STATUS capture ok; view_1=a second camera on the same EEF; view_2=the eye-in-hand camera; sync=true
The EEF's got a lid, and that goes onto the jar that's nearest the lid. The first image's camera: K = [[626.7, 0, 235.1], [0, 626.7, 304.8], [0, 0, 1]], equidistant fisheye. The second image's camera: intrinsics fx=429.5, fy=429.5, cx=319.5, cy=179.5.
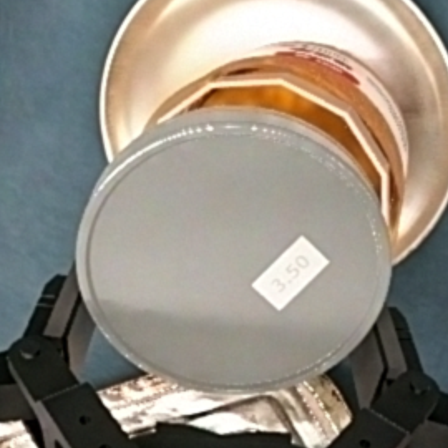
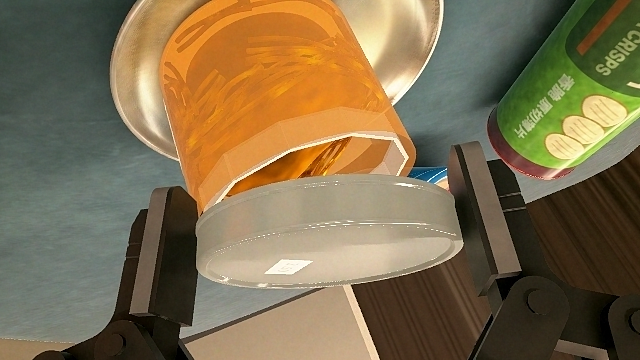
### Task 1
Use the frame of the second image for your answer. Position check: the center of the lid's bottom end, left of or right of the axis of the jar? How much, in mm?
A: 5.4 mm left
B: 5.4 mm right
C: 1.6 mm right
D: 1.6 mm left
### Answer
C
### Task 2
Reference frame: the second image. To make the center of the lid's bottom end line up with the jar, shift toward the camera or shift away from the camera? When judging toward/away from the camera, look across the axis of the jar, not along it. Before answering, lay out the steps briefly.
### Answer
The second image: leading end at (327, 226), jar at (311, 197)
The first image: leading end at (234, 253), jar at (257, 208)
Let g be the gap along the axis, d the offset away from the second image's camera, and s the offset to the right in the second image
s ≈ 1.6 mm
In the second image it looks 10.9 mm out along the axis: 0.92 g + 0.38 d = 10.9
In the first image it looks 14.1 mm out along the axis: 0.44 g - 0.84 d + 0.3 s = 14.1
Solving: g = 15.2 mm, d = -8.2 mm
Answer: Away
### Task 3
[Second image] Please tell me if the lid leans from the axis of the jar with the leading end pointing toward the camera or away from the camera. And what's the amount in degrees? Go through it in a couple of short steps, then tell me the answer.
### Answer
If it were straight, the lid would be seen about 72° from end-on
It's seen about 73° from end-on
Its rear end leans 73 - 72 = 1° away from the camera, so its leading end points toward the camera
Answer: Toward, 1°
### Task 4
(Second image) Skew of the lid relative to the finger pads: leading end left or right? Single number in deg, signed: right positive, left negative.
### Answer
0
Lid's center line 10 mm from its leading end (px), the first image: (233, 271)
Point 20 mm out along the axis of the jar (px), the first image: (239, 236)
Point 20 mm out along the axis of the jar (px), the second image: (330, 247)
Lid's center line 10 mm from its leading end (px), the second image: (329, 255)
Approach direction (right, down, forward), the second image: [-0.34, -0.85, 0.41]
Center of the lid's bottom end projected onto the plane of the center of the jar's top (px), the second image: (312, 187)
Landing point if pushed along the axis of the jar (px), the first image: (247, 231)
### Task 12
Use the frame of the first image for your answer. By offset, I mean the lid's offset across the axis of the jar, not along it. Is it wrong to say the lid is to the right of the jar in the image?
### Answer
Yes
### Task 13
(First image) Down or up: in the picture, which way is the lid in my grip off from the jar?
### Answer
down
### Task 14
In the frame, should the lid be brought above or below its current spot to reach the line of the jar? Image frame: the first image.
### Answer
Above
